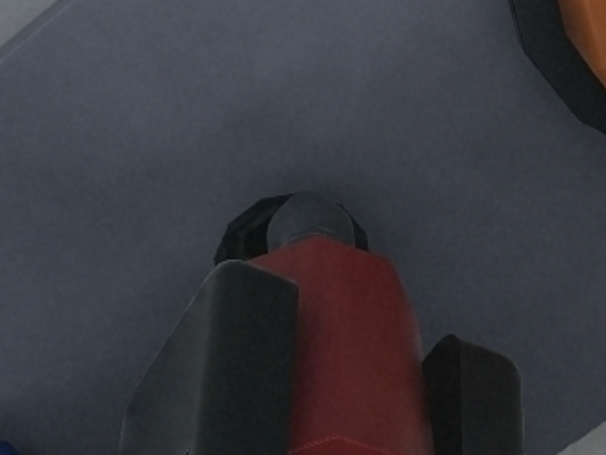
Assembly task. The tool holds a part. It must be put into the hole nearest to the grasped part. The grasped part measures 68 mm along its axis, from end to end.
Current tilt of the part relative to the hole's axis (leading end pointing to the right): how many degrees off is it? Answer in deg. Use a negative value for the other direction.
5
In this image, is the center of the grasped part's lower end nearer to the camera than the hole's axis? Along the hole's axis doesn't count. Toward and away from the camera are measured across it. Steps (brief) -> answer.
Leading end at [308, 212], hole at [292, 264]
Gap along the axis ≈ 3.1 mm
Pushed straight in, it lands at [305, 199]
Its miss has a component of 60.7 px nearer to the camera
Scale that way ≈ 9.4 px/mm
Offset = 60.7 / 9.4 = 6.5 mm
=> Yes
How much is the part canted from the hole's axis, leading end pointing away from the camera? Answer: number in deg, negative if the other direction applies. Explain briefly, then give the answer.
If it were straight, the part would be seen about 24° from end-on
It's seen about 31° from end-on
Its back end leans 31 - 24 = 7° further from the camera, so its leading end points nearer to the camera
=> -7
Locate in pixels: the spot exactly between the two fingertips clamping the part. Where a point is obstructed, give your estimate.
[320, 374]
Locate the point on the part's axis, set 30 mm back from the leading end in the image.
[323, 400]
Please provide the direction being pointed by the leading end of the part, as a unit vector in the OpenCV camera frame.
[0.04, -0.52, 0.86]
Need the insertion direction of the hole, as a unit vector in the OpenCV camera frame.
[-0.01, -0.40, 0.92]
